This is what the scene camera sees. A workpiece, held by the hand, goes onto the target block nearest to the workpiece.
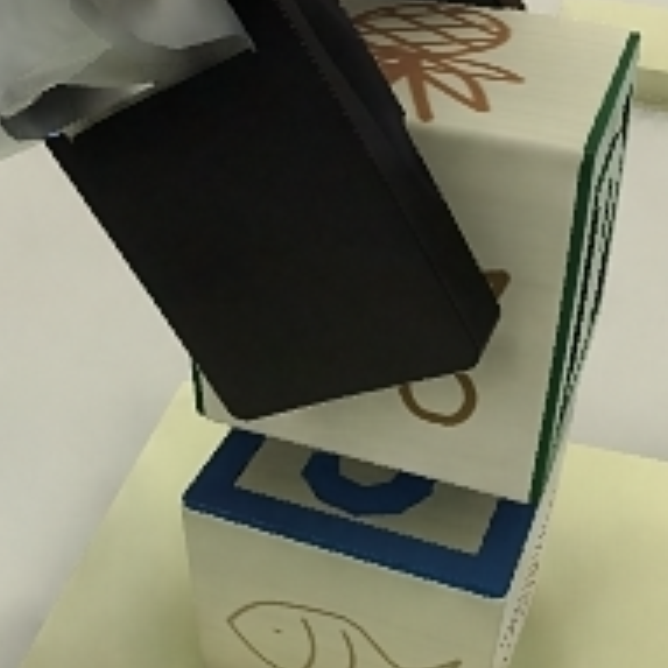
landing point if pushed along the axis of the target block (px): (411, 417)
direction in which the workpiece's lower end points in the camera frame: [0.06, 0.72, 0.69]
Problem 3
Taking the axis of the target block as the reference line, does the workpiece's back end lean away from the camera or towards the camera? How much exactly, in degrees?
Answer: 1 degree towards
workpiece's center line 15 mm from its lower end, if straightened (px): (423, 214)
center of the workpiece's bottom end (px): (415, 361)
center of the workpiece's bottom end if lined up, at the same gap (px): (396, 383)
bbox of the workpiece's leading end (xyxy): [196, 256, 600, 510]
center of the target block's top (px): (393, 439)
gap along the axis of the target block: 6 mm
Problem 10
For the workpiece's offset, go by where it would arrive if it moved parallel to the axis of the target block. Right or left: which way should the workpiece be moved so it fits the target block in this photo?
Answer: left
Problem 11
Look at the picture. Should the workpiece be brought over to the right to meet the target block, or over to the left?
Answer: left
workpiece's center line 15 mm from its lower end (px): (422, 215)
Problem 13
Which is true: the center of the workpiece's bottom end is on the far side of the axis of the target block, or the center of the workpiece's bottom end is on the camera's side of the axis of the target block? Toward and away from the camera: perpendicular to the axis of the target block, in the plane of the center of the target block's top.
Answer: far side
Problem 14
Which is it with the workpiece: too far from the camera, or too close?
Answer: Too far from the camera, 3 mm.
